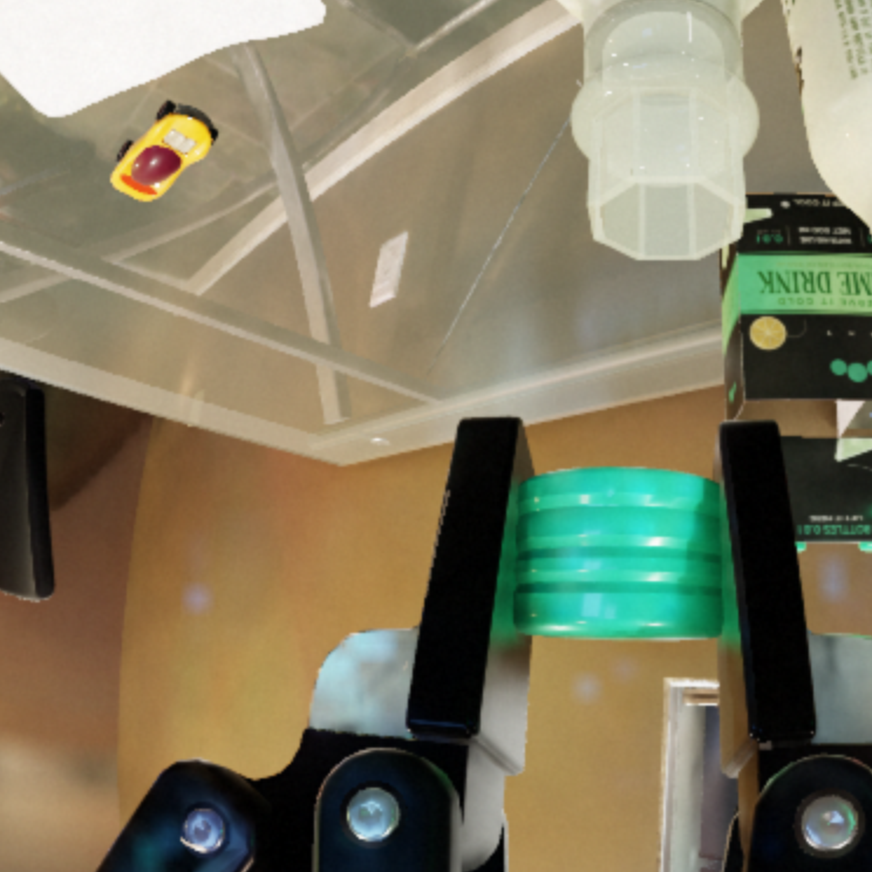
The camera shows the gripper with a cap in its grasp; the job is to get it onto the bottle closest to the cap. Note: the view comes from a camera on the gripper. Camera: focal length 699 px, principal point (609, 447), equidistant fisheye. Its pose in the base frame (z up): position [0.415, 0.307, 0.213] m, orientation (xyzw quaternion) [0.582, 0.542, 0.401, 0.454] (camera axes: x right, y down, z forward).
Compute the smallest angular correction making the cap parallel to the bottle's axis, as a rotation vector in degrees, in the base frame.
[0, 0, 0]
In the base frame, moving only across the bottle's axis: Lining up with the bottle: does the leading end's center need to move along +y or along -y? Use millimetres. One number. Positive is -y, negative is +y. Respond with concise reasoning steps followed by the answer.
Move right ≈ 5.2 mm, along [0.05, 1.00, 0.00]
Move to the far side ≈ -9.3 mm, along [1.00, -0.05, 0.00]
y: 5.2 × 1.0 + -9.3 × -0.05 = 5.7 mm
Final answer: -5.7
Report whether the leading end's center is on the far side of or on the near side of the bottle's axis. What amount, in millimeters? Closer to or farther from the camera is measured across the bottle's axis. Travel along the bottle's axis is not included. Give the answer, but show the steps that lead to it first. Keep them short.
Leading end at (622, 489), bottle at (667, 221)
Gap along the axis ≈ 31.7 mm
Pushed straight on, it lands at (626, 259)
Its miss has a component of 38.0 px to the far side
Scale that way ≈ 4.08 px/mm
Offset = 38.0 / 4.08 = 9.3 mm
Final answer: far side, 9.3 mm
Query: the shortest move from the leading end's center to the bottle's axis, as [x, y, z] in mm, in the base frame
[-9.1, 5.7, 0.0]
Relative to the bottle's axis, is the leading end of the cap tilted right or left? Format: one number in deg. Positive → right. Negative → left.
0
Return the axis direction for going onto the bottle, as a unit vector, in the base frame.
[0.00, 0.00, -1.00]
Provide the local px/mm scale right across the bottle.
8.1
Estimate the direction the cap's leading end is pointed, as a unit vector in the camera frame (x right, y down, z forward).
[0.02, -0.96, 0.26]
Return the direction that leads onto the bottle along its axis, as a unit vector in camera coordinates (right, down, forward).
[0.02, -0.96, 0.27]
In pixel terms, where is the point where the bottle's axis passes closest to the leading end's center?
(668, 472)
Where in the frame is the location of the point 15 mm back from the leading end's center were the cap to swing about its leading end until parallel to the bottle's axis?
(619, 615)
